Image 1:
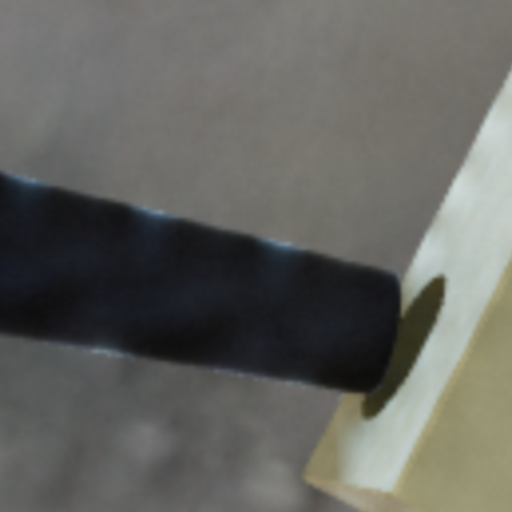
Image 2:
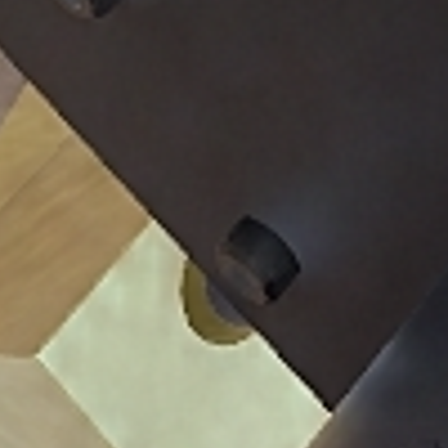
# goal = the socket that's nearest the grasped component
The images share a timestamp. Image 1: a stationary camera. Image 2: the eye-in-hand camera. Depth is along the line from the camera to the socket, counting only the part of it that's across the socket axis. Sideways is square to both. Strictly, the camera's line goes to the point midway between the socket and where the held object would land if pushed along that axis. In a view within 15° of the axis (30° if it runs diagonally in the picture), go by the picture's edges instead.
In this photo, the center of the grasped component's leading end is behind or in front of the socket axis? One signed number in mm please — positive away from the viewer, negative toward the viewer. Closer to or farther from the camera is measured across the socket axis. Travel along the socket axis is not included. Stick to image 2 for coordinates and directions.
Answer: 0.4
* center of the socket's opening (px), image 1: (403, 347)
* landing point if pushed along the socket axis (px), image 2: (237, 278)
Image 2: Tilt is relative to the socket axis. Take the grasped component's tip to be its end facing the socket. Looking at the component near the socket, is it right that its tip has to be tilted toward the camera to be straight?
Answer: Yes
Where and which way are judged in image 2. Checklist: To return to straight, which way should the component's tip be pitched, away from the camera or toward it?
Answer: The tip should be pitched 11.3° toward the camera.
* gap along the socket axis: 1.9 mm
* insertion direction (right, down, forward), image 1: [0.86, 0.45, 0.25]
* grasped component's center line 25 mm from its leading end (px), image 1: (123, 280)
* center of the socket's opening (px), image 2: (234, 278)
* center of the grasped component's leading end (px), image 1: (387, 334)
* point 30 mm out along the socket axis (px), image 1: (120, 192)
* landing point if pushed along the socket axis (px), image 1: (404, 344)
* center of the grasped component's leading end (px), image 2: (246, 278)
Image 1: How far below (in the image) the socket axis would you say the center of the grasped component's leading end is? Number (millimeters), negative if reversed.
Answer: -0.3
